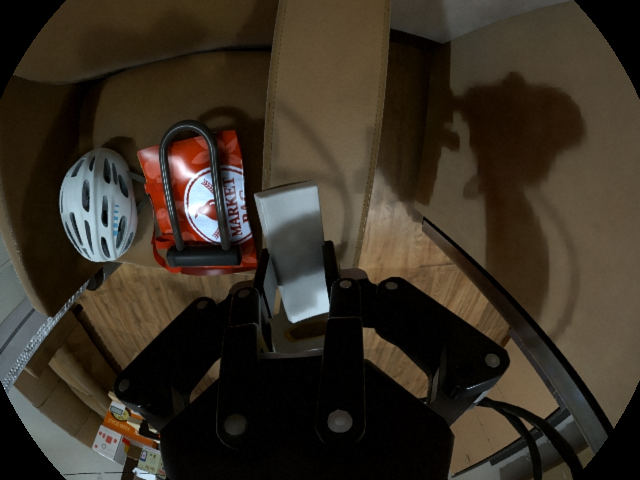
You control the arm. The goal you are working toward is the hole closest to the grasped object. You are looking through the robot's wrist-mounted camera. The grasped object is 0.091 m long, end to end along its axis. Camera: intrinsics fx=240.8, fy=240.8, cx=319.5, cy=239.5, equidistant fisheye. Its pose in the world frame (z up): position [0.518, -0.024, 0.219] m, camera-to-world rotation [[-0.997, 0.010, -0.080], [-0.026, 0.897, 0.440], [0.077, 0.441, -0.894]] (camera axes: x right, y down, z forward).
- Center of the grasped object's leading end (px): (310, 314)
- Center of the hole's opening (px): (313, 330)
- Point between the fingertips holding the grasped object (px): (299, 258)
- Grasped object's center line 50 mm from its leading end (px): (298, 255)
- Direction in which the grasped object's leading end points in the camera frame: [0.11, 0.85, 0.52]
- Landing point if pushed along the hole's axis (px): (309, 330)

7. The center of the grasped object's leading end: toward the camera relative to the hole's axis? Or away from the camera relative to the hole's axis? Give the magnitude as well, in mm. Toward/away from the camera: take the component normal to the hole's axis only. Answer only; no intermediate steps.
Toward, 1 mm

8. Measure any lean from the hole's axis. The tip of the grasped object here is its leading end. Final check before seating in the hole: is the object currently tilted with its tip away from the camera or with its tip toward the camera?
It is tilted with its tip 7° away from the camera.

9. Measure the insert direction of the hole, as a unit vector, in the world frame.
[0.06, 1.00, 0.00]

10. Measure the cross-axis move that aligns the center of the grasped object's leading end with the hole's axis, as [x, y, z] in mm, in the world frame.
[-3.2, 0.2, -0.8]

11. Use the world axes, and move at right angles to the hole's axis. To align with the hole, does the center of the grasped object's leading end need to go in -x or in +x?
-x
